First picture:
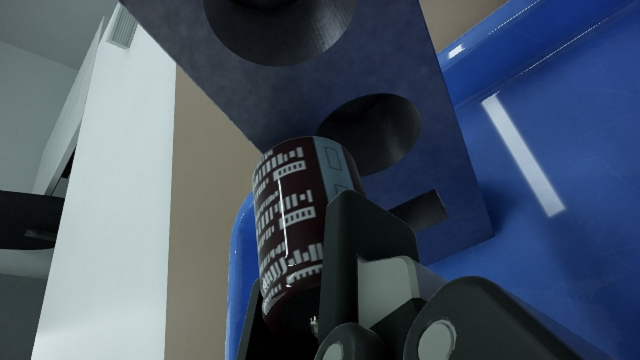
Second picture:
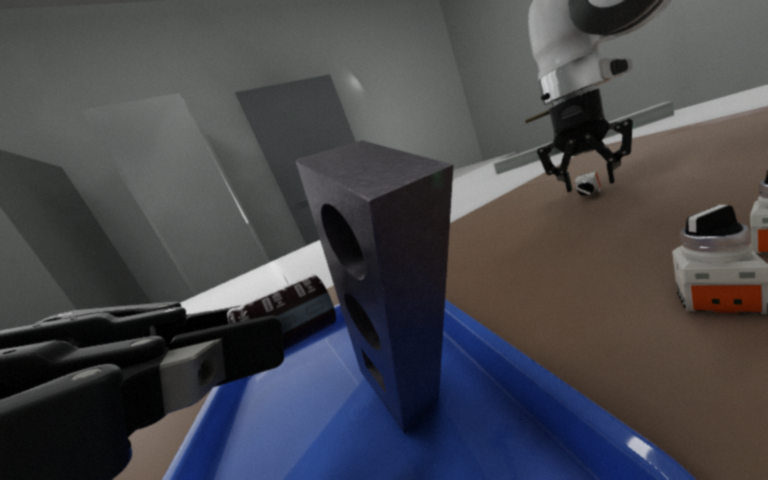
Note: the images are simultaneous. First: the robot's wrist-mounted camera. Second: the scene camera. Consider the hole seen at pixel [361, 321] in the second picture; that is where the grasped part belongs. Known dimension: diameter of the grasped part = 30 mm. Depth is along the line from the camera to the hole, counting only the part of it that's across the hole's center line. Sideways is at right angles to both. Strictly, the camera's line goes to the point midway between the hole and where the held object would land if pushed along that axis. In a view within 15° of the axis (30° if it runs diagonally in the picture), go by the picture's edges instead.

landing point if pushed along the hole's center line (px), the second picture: (339, 289)
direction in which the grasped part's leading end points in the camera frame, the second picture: [0.81, -0.34, 0.48]
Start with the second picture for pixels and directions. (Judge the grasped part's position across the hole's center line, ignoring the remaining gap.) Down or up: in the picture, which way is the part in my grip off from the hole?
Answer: up
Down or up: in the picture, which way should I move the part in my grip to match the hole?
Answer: down
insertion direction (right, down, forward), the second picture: [0.79, -0.42, 0.45]
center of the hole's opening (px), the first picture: (367, 139)
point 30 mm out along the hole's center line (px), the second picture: (310, 356)
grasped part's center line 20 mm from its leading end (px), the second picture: (289, 315)
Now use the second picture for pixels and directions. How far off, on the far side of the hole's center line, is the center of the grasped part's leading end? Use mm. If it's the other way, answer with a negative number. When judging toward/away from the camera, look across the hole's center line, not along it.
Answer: +5.8
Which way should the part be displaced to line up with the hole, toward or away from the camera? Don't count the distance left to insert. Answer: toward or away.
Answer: toward
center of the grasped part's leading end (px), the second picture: (324, 298)
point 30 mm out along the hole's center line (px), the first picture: (400, 215)
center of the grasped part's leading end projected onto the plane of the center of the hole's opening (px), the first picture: (297, 151)
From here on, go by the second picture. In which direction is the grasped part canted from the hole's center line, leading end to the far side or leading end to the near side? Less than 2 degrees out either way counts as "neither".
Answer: far side
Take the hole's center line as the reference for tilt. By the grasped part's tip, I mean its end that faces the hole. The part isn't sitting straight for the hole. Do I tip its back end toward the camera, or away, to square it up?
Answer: Away
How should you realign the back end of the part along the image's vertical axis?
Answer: Tilt it down
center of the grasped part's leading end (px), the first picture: (304, 174)
